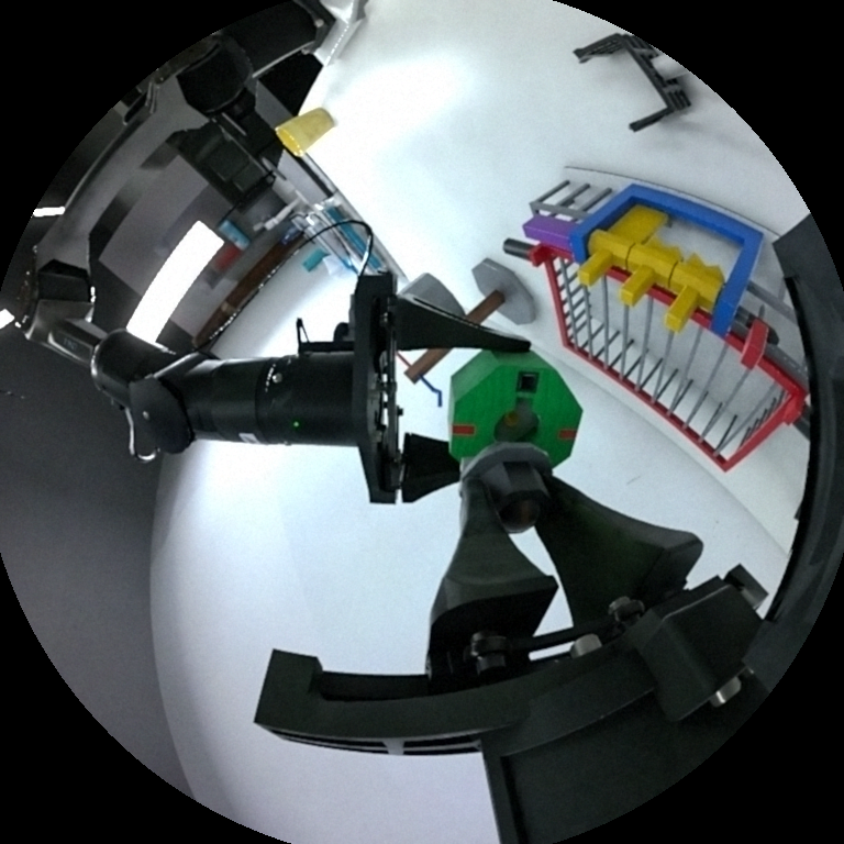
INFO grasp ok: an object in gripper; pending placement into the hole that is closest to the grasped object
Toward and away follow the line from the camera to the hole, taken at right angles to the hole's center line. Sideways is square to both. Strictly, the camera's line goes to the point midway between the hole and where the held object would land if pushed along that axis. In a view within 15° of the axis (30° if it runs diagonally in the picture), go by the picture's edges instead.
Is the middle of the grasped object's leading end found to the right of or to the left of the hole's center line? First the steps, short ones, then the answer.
Leading end at (498, 460), hole at (518, 432)
Gap along the axis ≈ 15.3 mm
Pushed straight in, it lands at (493, 443)
Its miss has a component of 27.5 px to the left
Scale that way ≈ 2.01 px/mm
Offset = 27.5 / 2.01 = 13.7 mm
So: Left
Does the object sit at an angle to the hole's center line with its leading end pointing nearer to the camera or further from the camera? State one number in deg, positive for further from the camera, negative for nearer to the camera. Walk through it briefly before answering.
If it were straight, the object would be seen about 35° from end-on
It's seen about 44° from end-on
Its tail end leans 44 - 35 = 9° further from the camera, so its leading end points nearer to the camera
So: -9
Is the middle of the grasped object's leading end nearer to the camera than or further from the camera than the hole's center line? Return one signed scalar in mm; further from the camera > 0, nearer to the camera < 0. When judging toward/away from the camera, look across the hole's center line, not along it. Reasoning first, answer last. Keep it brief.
Leading end at (498, 460), hole at (518, 432)
Gap along the axis ≈ 15.3 mm
Pushed straight in, it lands at (493, 443)
Its miss has a component of 0.4 px further from the camera
Scale that way ≈ 1.72 px/mm
Offset = 0.4 / 1.72 = 0.2 mm
So: +0.2
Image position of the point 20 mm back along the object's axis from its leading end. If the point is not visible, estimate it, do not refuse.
(510, 492)
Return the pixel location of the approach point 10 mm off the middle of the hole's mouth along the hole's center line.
(523, 442)
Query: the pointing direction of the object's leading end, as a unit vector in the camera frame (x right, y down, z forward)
[-0.06, -0.54, 0.84]
